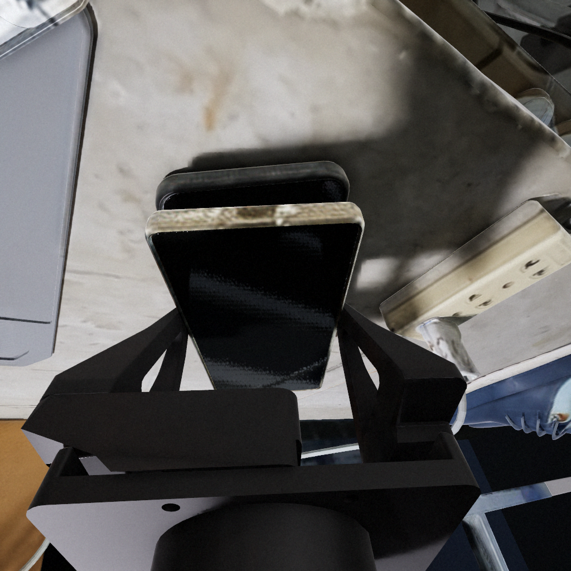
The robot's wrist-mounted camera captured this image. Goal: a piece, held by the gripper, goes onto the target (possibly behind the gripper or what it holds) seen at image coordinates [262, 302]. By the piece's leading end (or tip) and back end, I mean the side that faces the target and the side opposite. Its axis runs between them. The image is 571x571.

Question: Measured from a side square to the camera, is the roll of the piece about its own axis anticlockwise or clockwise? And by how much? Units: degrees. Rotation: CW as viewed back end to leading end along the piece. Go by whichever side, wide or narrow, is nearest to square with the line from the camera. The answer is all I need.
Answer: 1 degree anticlockwise
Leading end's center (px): (264, 322)
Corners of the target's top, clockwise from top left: (148, 191), (355, 171), (316, 354), (213, 370)
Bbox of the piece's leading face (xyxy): [145, 198, 360, 382]
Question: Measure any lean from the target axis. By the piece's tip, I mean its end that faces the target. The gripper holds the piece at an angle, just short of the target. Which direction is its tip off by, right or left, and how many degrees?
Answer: Right, 6 degrees
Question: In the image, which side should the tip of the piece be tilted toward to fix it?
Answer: Left
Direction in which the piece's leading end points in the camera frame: [-0.08, -0.80, 0.59]
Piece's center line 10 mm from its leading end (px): (265, 338)
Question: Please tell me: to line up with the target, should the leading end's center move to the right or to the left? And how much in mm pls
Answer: 1 mm right
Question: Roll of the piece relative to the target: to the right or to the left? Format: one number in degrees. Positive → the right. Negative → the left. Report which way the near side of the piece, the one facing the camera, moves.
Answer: -1
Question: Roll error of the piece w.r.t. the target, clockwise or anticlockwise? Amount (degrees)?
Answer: 1 degree anticlockwise
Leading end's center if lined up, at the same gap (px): (266, 326)
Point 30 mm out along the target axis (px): (270, 348)
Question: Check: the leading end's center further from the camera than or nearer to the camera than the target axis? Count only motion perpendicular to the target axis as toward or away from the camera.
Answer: Nearer
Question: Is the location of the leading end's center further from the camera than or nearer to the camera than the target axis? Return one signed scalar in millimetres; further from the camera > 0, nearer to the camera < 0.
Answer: -5
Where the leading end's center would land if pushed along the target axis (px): (260, 298)
